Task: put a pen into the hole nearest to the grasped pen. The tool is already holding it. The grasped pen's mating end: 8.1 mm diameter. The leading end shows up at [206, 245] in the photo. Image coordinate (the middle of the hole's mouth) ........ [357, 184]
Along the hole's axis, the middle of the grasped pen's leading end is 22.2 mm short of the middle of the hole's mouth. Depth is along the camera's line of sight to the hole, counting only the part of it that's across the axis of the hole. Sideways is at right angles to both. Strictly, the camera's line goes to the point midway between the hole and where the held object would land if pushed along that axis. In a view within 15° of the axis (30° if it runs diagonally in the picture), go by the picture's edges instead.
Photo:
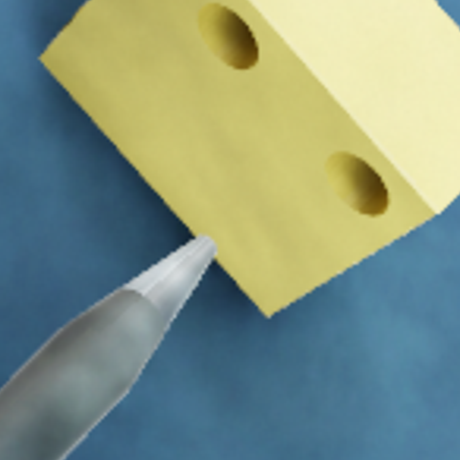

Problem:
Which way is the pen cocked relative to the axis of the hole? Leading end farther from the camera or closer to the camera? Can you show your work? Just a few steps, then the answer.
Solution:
Leading end at [206, 245]
30 mm back along its center line: [40, 414]
If it were straight, that would be at [24, 417]
The difference has a component of 11.6 px closer to the camera
At about 3.77 px/mm, that's 11.6 / 3.77 = 3.1 mm
Its back end leans asin(3.1 / 30) = 6° that way, so its leading end points farther from the camera
=> Farther

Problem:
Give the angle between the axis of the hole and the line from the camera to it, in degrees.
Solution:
56 degrees

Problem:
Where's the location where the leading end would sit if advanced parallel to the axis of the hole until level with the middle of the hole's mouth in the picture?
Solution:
[324, 134]
